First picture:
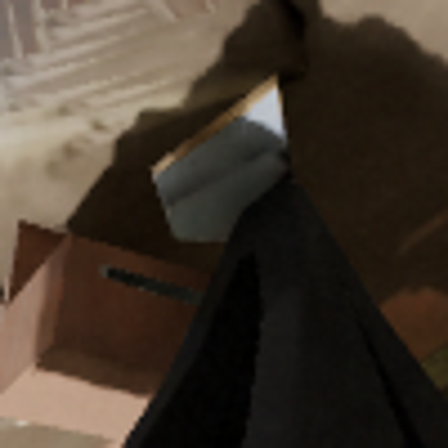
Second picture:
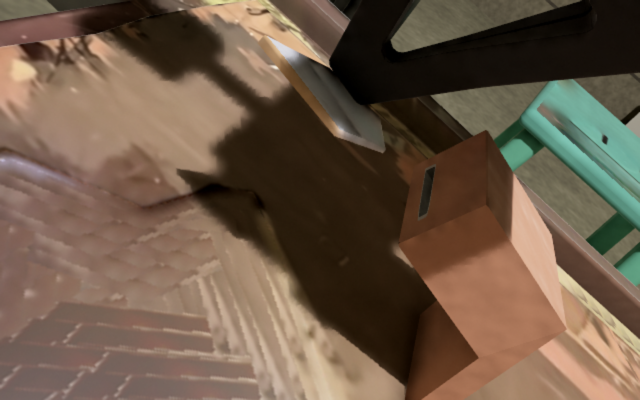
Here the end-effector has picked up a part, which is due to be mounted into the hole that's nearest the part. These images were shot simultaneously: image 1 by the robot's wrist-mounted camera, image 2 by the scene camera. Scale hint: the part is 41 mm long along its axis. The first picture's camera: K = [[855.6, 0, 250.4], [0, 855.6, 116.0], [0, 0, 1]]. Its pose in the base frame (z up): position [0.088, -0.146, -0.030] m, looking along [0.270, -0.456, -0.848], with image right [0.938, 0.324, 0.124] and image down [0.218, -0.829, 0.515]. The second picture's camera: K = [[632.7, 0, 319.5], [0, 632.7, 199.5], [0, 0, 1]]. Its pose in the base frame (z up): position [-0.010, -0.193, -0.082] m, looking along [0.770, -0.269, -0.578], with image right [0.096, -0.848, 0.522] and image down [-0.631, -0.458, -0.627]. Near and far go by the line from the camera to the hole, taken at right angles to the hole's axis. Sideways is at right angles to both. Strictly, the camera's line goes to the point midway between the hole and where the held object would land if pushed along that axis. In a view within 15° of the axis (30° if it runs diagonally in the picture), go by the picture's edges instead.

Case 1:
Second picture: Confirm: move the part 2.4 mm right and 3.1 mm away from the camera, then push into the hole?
Not yet. Swing the part's back end 14.3° right and 4.2° away from the camera, pivoting on its leading end. Then make that move, and push it straight in.
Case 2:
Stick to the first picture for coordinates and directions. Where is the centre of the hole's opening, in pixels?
[164, 289]
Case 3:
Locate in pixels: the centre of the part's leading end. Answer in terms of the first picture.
[190, 240]
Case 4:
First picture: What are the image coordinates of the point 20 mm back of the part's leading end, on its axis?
[227, 168]
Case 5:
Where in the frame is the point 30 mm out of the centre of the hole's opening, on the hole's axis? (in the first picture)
[236, 224]
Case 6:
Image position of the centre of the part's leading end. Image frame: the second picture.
[384, 144]
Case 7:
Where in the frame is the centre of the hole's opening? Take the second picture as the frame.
[427, 190]
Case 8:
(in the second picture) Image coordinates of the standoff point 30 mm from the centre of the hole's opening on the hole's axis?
[366, 101]
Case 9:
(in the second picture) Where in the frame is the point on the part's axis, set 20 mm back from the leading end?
[327, 96]
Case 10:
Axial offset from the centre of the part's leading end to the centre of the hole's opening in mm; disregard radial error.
18.5 mm
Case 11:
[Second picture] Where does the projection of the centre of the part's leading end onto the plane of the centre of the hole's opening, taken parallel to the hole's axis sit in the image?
[422, 199]
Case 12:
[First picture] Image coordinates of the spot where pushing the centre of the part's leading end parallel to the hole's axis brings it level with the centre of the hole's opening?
[148, 279]
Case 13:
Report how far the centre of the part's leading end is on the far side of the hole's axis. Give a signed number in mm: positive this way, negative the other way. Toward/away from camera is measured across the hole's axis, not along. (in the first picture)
-1.3
